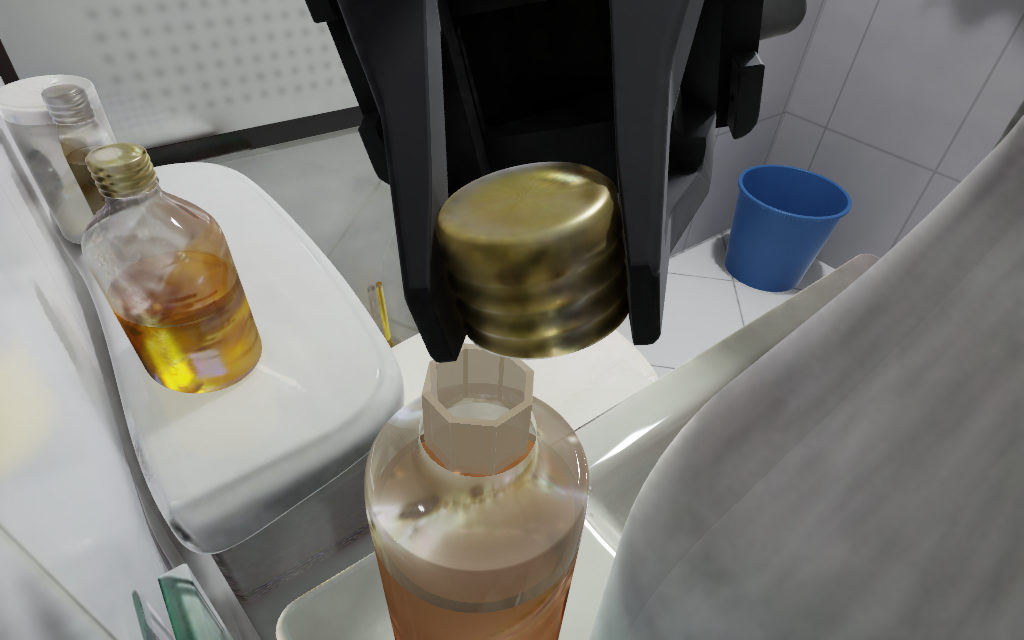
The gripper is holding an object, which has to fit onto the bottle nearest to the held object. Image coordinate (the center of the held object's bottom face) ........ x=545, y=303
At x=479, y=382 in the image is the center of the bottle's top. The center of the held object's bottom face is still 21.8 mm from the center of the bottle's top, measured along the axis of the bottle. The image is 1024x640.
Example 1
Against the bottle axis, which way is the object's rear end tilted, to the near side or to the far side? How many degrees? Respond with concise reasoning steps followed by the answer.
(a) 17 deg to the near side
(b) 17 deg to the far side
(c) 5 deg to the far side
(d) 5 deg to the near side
If it were straight, the object would be seen about 51° from end-on
It's seen about 56° from end-on
Its rear end leans 56 - 51 = 5° to the far side, so its lower end points to the near side
=> c
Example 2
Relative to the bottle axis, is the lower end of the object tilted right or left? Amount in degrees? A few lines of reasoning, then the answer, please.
Lower end at x=545, y=303
10 mm back along its center line: x=534, y=246
If it were straight, that would be at x=552, y=249
The difference has a component of 17.8 px left
At about 7.0 px/mm, that's 17.8 / 7.0 = 2.5 mm
Its rear end leans asin(2.5 / 10) = 14° that way, so its lower end points right
=> right, 14 deg
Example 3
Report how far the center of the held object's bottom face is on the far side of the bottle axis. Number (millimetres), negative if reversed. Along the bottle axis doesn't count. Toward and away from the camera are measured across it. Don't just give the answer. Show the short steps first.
Lower end at x=545, y=303, bottle at x=479, y=382
Gap along the axis ≈ 21.8 mm
Pushed straight on, it lands at x=534, y=398
Its miss has a component of 11.7 px to the near side
Scale that way ≈ 4.17 px/mm
Offset = 11.7 / 4.17 = 2.8 mm
=> -2.8
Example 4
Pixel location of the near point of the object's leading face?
x=544, y=358
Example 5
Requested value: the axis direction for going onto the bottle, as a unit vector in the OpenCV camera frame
[-0.06, 0.75, 0.66]
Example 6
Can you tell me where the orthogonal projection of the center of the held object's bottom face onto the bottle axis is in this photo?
x=482, y=287
